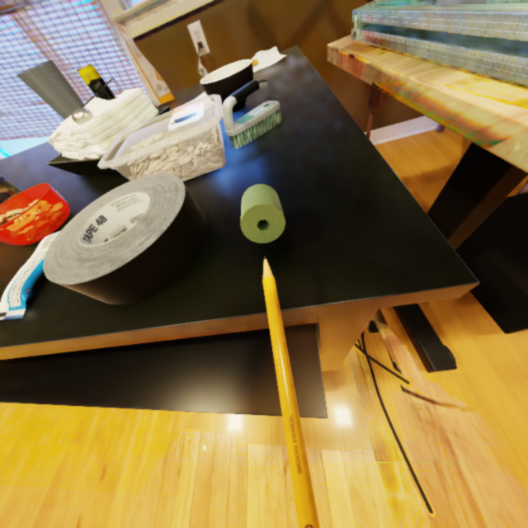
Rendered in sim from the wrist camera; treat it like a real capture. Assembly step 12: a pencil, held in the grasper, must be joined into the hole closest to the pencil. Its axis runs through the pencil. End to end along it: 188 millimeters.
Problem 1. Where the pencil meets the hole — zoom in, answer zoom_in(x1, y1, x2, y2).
zoom_in(210, 180, 330, 300)
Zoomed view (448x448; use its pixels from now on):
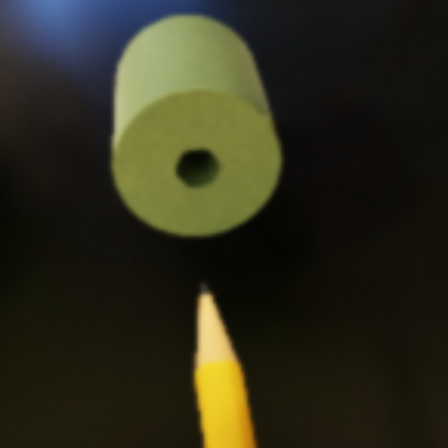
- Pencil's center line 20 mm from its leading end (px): [220, 386]
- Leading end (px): [203, 282]
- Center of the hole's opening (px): [197, 168]
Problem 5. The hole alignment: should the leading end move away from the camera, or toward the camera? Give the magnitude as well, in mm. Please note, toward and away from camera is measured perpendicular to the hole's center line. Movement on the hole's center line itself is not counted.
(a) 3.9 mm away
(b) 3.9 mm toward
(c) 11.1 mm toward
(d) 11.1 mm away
b
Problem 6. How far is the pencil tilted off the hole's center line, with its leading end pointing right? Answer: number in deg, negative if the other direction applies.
-2.2
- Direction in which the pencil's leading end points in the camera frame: [-0.14, -0.88, 0.46]
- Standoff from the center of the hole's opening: 32.7 mm
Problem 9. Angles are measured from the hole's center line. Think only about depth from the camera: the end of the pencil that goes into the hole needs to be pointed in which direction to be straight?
Away from the camera
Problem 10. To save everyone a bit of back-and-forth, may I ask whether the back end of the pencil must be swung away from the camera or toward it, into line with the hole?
Toward
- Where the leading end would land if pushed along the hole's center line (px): [192, 185]
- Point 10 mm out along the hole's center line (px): [201, 194]
